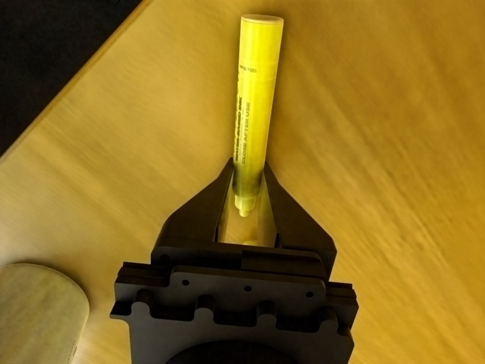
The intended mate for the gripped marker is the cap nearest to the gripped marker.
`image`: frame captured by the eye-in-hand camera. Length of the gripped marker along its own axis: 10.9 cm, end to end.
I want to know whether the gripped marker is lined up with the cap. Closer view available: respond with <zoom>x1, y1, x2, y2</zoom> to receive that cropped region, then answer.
<zoom>180, 160, 290, 270</zoom>
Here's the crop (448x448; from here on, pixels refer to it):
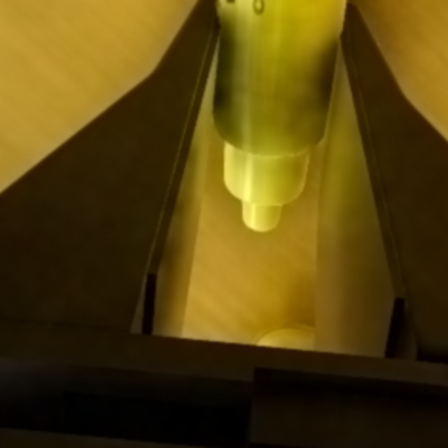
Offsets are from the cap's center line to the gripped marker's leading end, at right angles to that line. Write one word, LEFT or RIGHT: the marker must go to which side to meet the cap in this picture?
RIGHT
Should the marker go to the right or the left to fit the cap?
It should go to the right.
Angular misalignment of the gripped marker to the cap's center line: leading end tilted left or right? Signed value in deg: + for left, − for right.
-1
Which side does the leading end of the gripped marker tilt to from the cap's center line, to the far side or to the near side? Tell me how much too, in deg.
1° to the far side
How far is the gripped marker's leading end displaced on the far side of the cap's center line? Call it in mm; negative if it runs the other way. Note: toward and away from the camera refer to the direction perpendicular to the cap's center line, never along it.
-2.2
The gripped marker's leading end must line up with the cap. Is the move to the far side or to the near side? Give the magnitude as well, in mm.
2.2 mm to the far side
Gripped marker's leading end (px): (259, 230)
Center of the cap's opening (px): (295, 355)
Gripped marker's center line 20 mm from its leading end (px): (269, 119)
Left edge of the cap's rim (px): (255, 350)
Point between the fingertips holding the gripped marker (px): (281, 35)
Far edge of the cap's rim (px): (297, 329)
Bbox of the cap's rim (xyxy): [255, 329, 334, 384]
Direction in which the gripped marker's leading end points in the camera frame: [-0.07, 0.84, 0.54]
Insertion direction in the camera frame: [-0.09, 0.84, 0.53]
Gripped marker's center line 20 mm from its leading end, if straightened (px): (272, 118)
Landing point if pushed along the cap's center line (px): (245, 359)
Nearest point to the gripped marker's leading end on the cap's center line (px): (312, 228)
